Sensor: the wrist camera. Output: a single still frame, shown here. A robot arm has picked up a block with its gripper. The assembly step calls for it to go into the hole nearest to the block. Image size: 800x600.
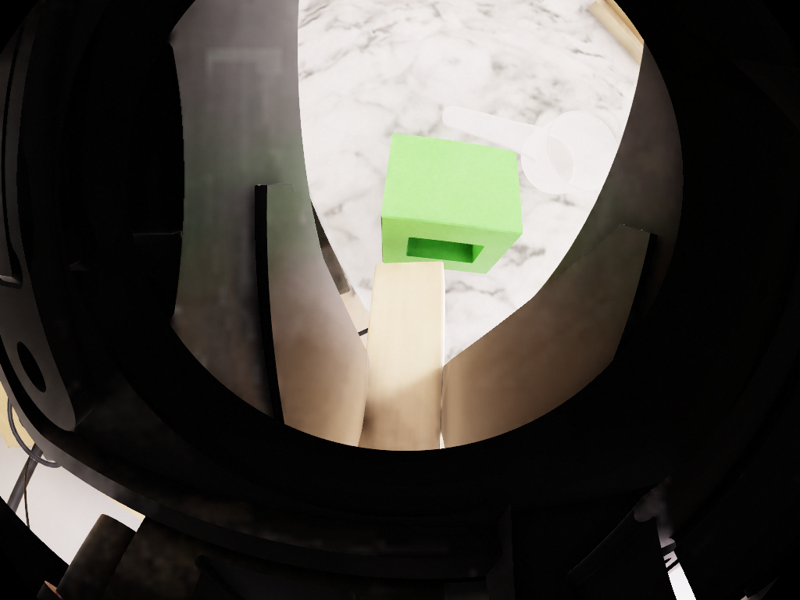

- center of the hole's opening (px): (443, 250)
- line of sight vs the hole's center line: 67°
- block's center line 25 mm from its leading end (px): (407, 333)
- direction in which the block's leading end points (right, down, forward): [0.06, -0.89, 0.45]

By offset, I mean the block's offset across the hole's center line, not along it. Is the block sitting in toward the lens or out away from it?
in

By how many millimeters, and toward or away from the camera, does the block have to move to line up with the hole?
4 mm away from the camera.

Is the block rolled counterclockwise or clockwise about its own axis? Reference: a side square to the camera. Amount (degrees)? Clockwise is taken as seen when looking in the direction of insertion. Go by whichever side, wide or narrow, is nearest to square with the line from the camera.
9° counterclockwise
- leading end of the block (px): (411, 272)
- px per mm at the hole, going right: 2.5

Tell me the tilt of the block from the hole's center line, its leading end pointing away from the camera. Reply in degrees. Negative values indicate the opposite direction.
12

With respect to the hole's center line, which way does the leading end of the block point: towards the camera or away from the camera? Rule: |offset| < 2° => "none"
away

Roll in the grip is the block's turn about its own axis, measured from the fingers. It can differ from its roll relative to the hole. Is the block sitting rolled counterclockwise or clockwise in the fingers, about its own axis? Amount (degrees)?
12° counterclockwise

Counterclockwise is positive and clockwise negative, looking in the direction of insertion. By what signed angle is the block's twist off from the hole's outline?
+13°

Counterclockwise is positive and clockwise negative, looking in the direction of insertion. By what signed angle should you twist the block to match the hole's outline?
-13°

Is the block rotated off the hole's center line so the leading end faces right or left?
left
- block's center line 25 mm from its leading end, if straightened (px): (405, 337)
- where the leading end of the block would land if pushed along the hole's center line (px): (413, 244)

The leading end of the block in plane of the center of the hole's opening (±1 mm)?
no

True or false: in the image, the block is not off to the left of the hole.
False
